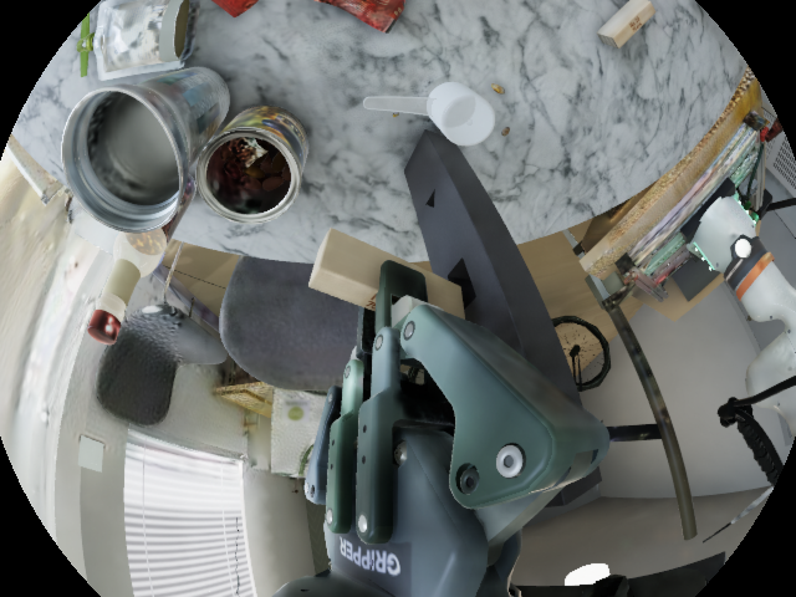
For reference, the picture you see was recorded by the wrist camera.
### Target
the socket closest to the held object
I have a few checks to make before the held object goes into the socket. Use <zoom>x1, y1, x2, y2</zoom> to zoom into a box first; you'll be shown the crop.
<zoom>250, 160, 510, 420</zoom>
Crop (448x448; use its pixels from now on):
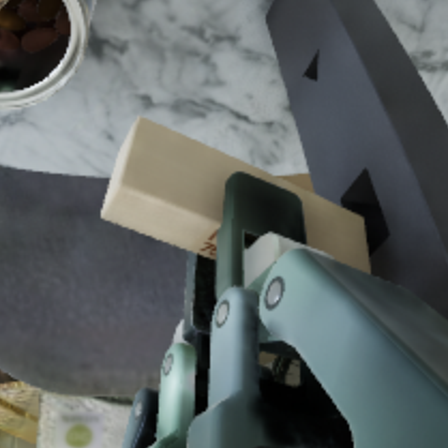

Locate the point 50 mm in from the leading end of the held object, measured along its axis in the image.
(206, 200)

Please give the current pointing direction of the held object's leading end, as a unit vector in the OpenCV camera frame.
[0.85, 0.34, 0.40]

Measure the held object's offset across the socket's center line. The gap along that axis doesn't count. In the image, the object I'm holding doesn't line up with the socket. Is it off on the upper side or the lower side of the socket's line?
lower

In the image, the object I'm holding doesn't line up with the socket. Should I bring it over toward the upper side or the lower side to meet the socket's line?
upper

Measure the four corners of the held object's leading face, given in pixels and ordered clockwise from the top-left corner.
(335, 240), (364, 216), (373, 284), (340, 306)

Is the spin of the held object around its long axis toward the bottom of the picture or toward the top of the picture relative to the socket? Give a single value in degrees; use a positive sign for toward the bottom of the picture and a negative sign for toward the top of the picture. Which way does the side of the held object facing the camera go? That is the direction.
1

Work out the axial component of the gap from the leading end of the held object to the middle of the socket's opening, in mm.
8.3 mm

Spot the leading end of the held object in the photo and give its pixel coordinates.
(353, 260)

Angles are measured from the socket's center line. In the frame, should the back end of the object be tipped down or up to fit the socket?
down

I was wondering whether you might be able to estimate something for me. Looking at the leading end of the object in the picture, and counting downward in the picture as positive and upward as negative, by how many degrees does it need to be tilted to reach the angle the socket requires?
-13°

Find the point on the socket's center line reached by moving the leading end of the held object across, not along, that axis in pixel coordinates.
(342, 212)

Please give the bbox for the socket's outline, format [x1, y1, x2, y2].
[339, 166, 390, 266]

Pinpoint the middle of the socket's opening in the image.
(363, 215)

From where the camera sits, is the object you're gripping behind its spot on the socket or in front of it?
In front

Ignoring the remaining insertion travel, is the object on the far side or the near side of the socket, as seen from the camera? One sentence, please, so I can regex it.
It is on the near side.

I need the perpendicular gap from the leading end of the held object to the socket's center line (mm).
17.6 mm
